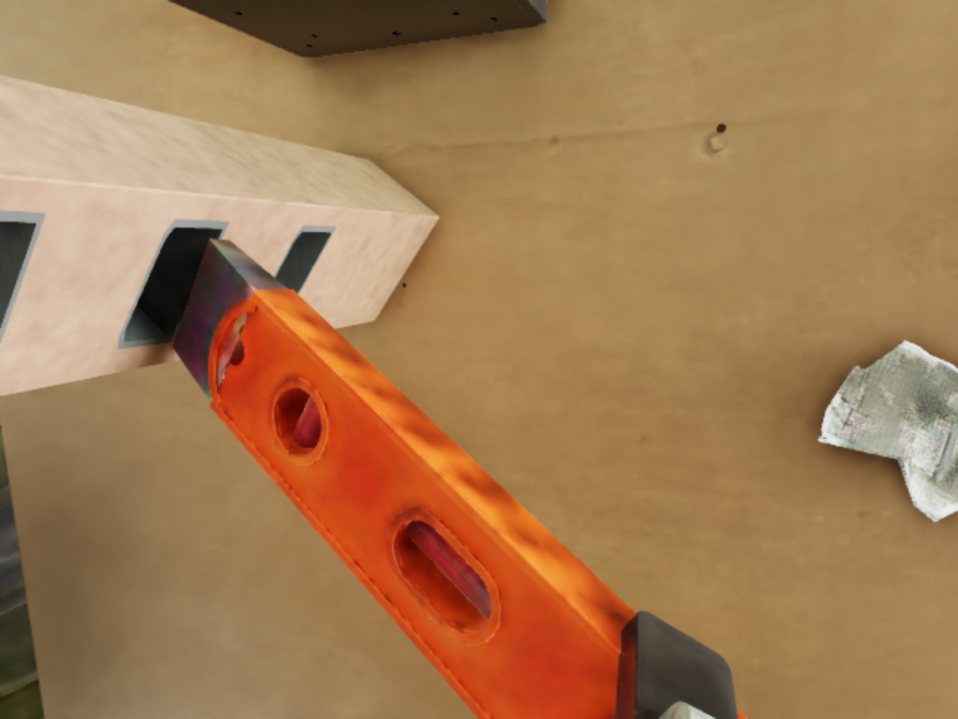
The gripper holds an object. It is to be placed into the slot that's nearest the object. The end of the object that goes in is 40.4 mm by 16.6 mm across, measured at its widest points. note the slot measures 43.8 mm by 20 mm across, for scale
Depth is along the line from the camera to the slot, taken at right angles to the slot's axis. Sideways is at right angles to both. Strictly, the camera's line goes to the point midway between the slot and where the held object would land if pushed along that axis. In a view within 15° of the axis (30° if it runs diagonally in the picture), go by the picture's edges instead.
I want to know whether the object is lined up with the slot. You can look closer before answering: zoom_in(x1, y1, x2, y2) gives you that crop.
zoom_in(0, 129, 590, 719)
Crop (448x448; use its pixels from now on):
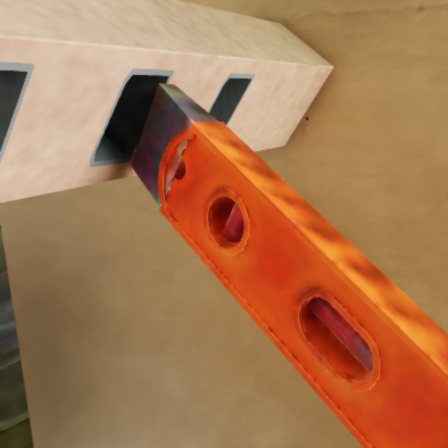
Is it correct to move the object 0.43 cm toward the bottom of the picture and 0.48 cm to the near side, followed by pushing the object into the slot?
No. Tilt the object's rear end 10° to the far side, pivoting on its leading end. Then make that move, and slide it straight in.
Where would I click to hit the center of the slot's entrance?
[130, 119]
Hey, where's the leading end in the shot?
[151, 124]
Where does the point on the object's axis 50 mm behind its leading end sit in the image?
[222, 198]
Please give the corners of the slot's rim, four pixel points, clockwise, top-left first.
[129, 74], [169, 75], [130, 157], [90, 163]
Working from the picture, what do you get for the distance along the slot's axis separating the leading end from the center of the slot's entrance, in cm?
0.48 cm
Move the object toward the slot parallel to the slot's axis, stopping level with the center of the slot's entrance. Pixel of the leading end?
[143, 117]
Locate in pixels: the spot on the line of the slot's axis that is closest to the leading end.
[137, 126]
